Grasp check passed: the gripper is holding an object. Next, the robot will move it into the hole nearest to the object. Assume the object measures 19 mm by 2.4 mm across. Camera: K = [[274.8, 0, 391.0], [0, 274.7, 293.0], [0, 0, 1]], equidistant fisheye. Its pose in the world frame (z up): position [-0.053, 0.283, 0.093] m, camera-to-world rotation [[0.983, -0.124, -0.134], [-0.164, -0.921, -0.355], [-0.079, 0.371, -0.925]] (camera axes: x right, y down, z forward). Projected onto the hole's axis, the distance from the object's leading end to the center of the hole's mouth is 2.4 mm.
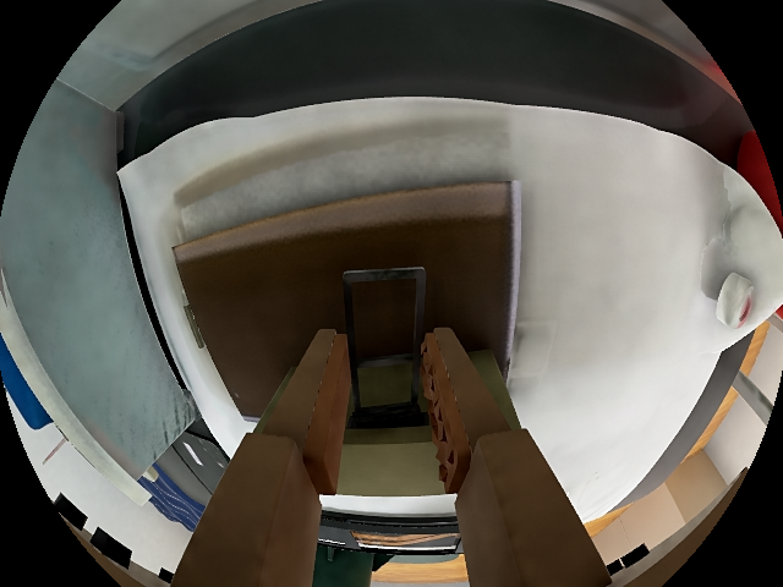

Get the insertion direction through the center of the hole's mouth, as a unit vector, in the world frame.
[0.00, -1.00, 0.00]

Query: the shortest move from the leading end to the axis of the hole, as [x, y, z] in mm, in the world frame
[-0.2, 0.0, -0.1]

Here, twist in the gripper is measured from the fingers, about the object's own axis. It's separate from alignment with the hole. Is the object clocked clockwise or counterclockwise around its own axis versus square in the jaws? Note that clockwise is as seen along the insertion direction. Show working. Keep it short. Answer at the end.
Across its leading end, its midline runs from (352, 419) to (419, 411)
Square in the fingers, that would run from (352, 415) to (420, 414)
So it's rolled about 9° counterclockwise
Final answer: Counterclockwise

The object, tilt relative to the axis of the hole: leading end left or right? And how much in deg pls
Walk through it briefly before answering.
Leading end at (386, 415)
30 mm back along its center line: (385, 324)
If it were straight, that would be at (363, 324)
The difference has a component of 21.2 px right
At about 4.46 px/mm, that's 21.2 / 4.46 = 4.8 mm
Its tail end leans asin(4.8 / 30) = 9° that way, so its leading end points left
Final answer: Left, 9°

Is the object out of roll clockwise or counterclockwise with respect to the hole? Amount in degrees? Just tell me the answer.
Counterclockwise, 15°

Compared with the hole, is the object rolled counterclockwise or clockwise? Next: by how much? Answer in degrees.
Counterclockwise, 15°

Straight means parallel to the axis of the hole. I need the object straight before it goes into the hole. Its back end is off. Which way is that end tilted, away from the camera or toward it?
Toward the camera.

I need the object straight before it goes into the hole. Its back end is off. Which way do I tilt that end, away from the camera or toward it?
Away from the camera.
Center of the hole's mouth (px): (387, 421)
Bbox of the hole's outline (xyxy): [350, 412, 425, 428]
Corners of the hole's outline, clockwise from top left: (353, 416), (424, 412), (425, 425), (350, 428)
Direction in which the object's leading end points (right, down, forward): [0.00, 0.92, 0.39]
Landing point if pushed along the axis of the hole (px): (387, 421)
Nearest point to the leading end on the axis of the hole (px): (386, 415)
